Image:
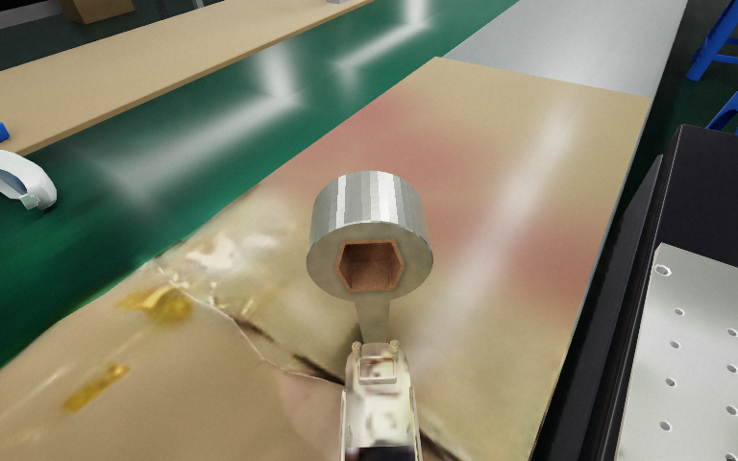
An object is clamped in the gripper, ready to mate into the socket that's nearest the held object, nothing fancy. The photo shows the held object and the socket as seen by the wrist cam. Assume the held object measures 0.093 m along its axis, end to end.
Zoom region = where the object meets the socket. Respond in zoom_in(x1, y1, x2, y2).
zoom_in(180, 141, 500, 461)
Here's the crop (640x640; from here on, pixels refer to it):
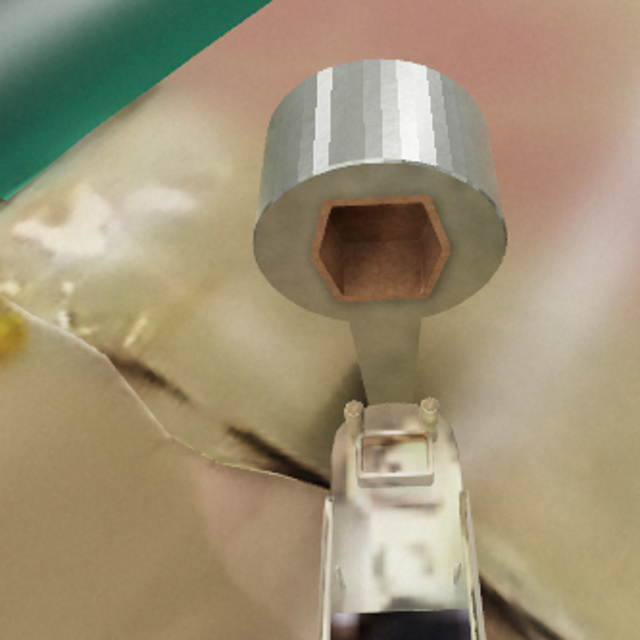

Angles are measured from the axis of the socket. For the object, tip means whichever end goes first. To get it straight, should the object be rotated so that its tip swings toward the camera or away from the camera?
Away from the camera

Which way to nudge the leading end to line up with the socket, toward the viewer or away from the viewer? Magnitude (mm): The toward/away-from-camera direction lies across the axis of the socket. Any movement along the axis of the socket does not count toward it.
Toward, 21.9 mm

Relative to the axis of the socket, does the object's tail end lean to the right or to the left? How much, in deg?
0°

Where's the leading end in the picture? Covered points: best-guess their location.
(393, 404)

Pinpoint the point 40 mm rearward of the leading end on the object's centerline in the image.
(399, 594)

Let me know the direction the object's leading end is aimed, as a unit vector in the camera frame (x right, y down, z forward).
[-0.02, -0.72, 0.69]

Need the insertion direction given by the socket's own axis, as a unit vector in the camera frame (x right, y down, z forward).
[-0.02, -0.70, 0.71]

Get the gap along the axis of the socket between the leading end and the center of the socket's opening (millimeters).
27.5 mm

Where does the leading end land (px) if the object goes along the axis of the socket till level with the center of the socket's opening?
(389, 306)

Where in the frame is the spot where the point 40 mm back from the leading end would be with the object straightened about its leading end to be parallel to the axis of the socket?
(400, 592)
